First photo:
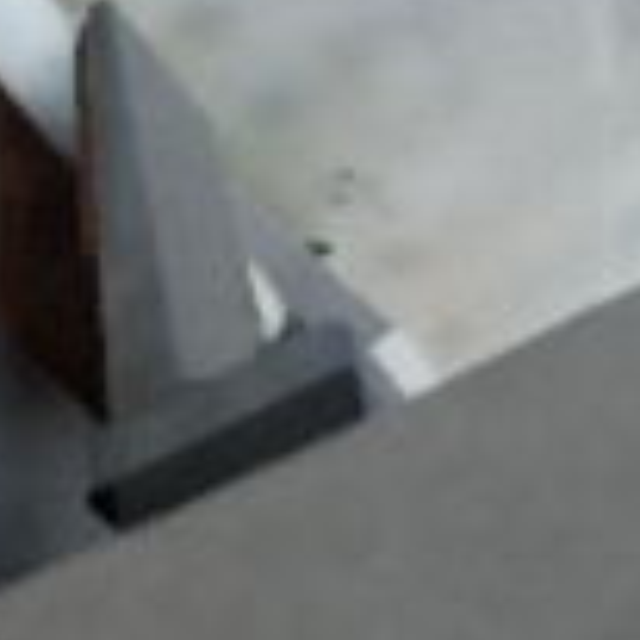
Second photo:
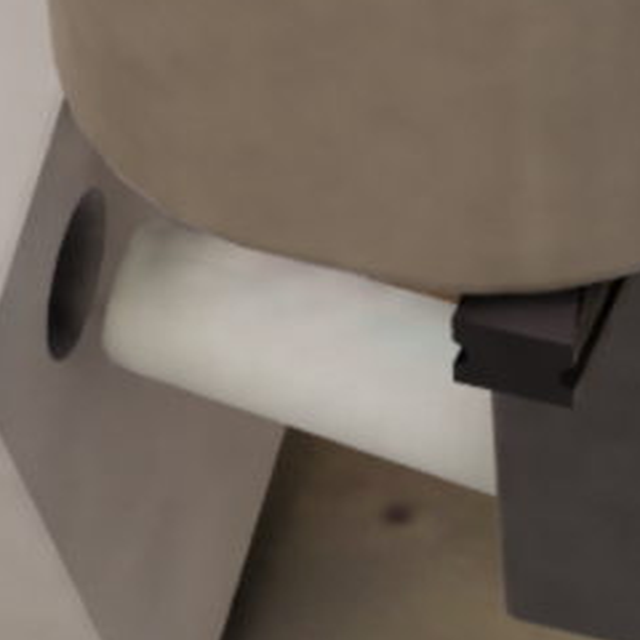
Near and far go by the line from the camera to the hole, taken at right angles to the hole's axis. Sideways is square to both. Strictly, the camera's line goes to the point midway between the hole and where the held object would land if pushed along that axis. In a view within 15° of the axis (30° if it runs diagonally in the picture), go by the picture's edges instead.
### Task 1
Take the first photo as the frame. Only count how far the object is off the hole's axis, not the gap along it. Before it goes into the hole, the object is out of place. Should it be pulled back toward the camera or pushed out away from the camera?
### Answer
Pulled back
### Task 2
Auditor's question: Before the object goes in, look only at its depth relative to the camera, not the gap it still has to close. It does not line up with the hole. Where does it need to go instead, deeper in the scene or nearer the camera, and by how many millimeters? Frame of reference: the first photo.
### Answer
Nearer the camera, 2 mm
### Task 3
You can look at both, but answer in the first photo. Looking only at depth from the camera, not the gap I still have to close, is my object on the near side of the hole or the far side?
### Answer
It's on the far side.
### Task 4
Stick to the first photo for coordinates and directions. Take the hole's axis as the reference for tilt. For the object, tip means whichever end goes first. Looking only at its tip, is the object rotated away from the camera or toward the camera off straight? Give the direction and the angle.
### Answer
Toward the camera, 6°
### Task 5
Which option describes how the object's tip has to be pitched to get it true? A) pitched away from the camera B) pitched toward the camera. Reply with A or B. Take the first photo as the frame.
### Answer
A
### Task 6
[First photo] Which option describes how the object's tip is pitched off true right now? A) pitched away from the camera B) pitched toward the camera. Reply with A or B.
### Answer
B
